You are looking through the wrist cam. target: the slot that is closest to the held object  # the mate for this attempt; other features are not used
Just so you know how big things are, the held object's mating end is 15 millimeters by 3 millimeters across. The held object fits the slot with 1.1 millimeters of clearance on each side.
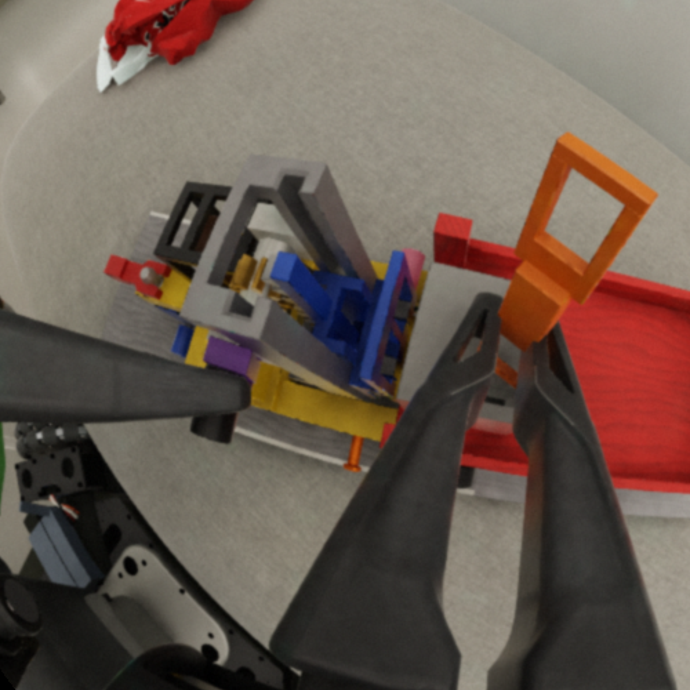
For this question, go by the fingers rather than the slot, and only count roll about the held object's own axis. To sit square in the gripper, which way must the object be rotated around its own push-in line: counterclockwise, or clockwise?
It must be rotated counterclockwise, by 27.7 degrees.
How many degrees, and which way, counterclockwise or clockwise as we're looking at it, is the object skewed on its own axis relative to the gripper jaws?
27.7 degrees clockwise
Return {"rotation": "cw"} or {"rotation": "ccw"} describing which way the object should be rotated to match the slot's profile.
{"rotation": "ccw"}
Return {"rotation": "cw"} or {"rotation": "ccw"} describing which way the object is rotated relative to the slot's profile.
{"rotation": "cw"}
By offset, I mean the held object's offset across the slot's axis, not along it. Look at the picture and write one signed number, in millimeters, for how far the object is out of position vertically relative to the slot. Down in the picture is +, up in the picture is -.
-5.7 mm
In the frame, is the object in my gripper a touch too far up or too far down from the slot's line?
up
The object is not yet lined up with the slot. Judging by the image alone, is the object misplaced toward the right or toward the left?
Toward the right
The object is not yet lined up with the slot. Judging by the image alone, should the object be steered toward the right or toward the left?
Toward the left
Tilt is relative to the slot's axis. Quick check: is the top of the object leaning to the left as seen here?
No.
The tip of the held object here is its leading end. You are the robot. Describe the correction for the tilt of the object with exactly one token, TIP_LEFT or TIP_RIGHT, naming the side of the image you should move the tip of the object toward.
TIP_RIGHT
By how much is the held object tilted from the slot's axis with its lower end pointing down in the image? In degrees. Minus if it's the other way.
10.4
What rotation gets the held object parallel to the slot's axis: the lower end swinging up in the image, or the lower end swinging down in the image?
Up
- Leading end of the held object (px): (500, 370)
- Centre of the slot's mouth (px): (485, 392)
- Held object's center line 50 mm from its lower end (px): (556, 263)
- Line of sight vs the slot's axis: 9.8 degrees
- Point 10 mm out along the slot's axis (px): (489, 386)
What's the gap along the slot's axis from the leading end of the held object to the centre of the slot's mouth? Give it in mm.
Can't tell exactly when looking along the axis: roughly 0 to 9 mm. A look from the side would settle it.
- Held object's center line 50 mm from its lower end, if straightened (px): (543, 312)
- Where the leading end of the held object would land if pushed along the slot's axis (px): (499, 371)
